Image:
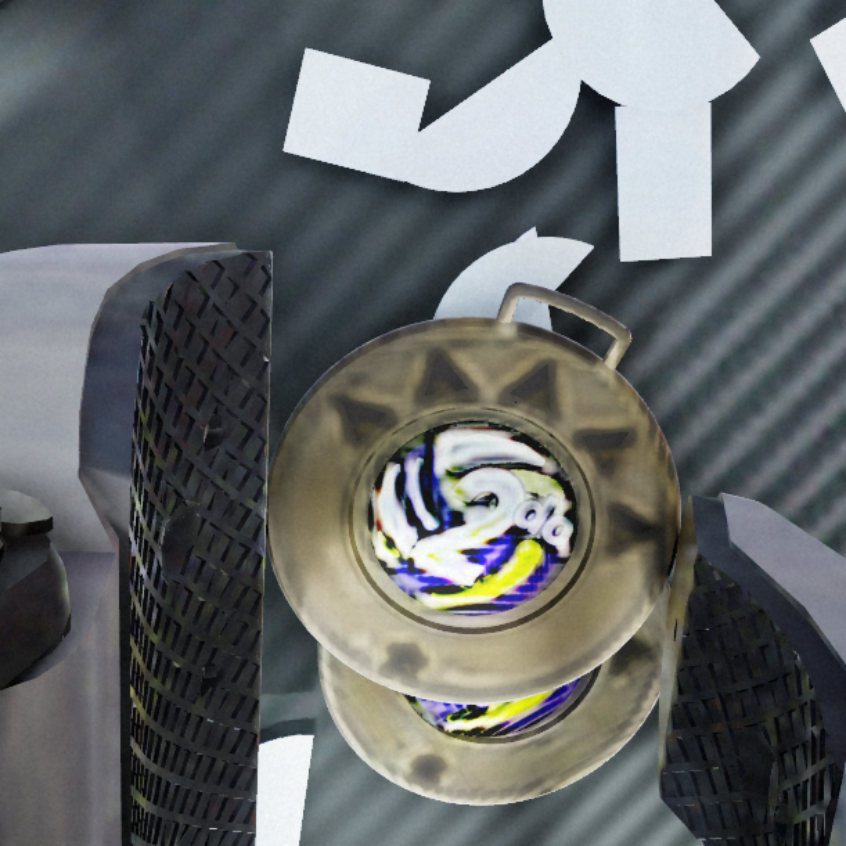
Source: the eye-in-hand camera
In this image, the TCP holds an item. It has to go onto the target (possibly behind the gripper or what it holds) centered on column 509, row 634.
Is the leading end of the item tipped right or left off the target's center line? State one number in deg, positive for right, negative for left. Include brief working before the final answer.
Leading end at x=479, y=497
10 mm back along its center line: x=480, y=548
If it were straight, that would be at x=498, y=544
The difference has a component of 17.9 px left
At about 12.14 px/mm, that's 17.9 / 12.14 = 1.5 mm
Its back end leans asin(1.5 / 10) = 9° that way, so its leading end points right
So: +9
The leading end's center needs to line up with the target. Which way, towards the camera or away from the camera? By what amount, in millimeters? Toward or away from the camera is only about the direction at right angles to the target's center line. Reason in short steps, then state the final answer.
Leading end at x=479, y=497, target at x=509, y=634
Gap along the axis ≈ 7.6 mm
Pushed straight on, it lands at x=467, y=467
Its miss has a component of 170.7 px towards the camera
Scale that way ≈ 9.05 px/mm
Offset = 170.7 / 9.05 = 18.9 mm
So: 18.9 mm away
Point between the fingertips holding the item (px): x=469, y=541
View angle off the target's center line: 31°
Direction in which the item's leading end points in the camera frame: [0.02, -0.25, 0.97]
